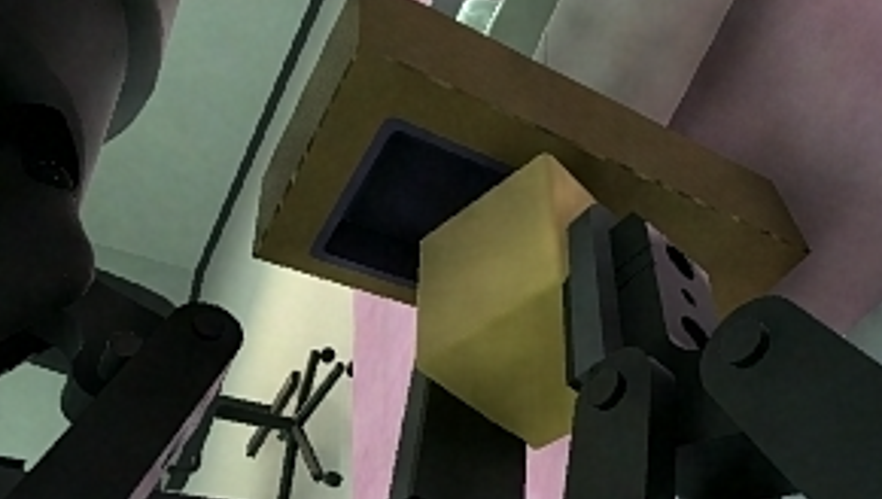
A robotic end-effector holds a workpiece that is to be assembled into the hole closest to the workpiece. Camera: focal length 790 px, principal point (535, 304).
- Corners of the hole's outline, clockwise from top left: (392, 127), (552, 193), (470, 300), (321, 252)
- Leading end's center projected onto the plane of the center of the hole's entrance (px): (530, 224)
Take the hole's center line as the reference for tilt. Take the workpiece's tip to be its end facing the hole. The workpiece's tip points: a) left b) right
b
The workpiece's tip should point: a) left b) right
a
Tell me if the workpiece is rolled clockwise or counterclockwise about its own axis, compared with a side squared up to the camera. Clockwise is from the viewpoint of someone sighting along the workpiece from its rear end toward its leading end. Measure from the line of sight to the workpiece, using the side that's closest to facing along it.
Counterclockwise
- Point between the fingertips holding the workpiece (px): (542, 331)
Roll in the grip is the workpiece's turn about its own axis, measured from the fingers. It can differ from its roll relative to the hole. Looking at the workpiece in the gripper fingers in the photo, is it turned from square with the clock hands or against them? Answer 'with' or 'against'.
with
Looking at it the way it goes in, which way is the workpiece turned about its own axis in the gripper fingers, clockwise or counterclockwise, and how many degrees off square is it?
7° clockwise
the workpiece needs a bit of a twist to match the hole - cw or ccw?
ccw
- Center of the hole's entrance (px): (436, 223)
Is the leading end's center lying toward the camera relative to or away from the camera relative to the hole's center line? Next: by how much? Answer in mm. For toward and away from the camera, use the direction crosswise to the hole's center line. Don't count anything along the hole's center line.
Away, 4 mm
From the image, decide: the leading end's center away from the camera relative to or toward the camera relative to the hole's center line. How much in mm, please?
Away, 4 mm
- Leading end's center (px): (535, 245)
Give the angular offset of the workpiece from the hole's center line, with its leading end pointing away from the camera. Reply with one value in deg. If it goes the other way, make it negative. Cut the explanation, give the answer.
+4
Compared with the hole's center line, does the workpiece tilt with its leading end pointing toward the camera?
No
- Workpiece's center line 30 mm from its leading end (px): (544, 360)
